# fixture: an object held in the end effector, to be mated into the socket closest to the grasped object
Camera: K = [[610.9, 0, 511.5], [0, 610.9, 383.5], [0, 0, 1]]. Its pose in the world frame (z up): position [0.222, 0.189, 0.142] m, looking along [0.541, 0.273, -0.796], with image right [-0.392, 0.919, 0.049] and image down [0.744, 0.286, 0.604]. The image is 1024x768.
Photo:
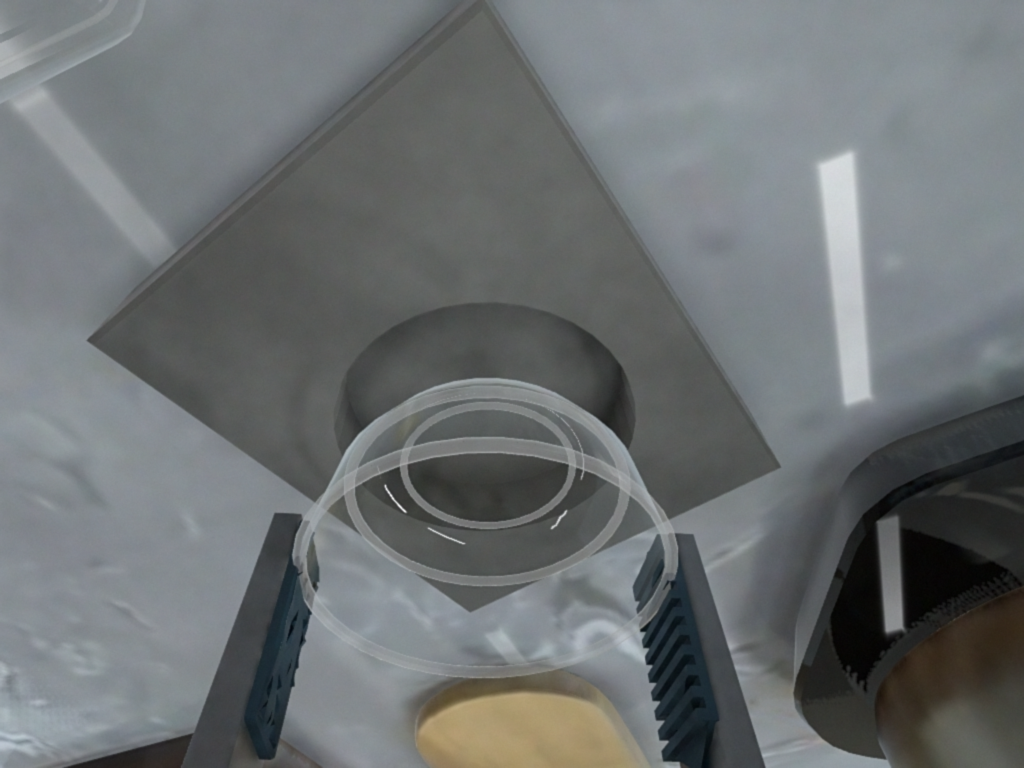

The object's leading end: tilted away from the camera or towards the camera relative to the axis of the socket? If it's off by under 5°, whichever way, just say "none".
none
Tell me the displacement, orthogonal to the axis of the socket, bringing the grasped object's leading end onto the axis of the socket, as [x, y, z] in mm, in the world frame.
[-8.6, -3.9, 0.0]
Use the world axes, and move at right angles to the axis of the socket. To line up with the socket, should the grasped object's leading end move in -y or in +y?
-y
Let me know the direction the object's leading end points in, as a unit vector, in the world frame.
[-0.01, 0.02, -1.00]
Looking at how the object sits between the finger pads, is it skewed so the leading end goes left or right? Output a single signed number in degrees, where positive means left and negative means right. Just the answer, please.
0
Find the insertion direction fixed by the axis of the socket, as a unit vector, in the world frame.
[0.00, 0.00, -1.00]
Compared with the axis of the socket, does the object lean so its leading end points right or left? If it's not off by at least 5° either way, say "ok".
ok
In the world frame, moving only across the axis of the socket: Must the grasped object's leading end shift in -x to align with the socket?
yes
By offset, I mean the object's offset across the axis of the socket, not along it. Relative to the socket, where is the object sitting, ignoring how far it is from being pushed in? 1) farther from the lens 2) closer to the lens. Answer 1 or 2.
1
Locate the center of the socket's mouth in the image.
(486, 433)
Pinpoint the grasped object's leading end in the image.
(488, 465)
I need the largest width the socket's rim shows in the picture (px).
301 px
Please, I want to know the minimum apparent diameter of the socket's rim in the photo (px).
227 px
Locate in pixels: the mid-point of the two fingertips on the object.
(485, 554)
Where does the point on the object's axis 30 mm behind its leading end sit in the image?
(487, 561)
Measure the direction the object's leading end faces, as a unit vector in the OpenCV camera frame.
[-0.02, -0.61, 0.79]
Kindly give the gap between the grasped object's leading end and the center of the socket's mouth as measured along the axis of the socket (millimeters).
2.3 mm
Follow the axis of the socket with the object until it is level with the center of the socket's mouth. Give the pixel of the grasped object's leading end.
(488, 459)
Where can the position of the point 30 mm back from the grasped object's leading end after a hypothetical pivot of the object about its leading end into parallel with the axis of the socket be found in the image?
(490, 560)
